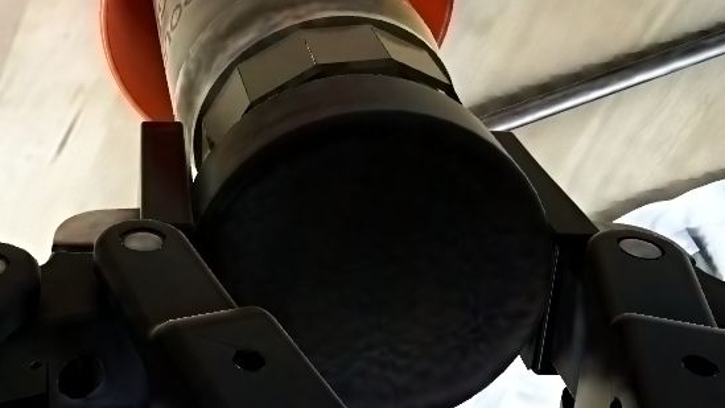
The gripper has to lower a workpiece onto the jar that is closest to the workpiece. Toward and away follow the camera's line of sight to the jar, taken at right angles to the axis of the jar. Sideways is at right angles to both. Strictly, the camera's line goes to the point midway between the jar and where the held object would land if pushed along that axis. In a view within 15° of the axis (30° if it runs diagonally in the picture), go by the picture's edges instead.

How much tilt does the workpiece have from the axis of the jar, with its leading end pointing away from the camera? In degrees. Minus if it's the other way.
11.0
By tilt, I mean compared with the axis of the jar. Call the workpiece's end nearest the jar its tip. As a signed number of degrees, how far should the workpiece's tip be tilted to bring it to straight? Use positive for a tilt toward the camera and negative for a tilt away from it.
+11.0°
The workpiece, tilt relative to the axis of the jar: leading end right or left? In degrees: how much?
0.7° right
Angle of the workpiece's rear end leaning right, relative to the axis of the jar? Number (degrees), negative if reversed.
-0.7
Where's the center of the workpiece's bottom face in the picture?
x=349, y=228
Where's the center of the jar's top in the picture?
x=346, y=177
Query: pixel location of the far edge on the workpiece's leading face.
x=408, y=357
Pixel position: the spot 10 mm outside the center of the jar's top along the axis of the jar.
x=365, y=217
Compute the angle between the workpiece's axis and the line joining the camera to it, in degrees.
30.8
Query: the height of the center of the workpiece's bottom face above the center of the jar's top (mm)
10.6
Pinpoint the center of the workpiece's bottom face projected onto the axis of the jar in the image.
x=366, y=220
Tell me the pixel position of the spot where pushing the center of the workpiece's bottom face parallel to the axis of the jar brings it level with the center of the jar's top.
x=330, y=184
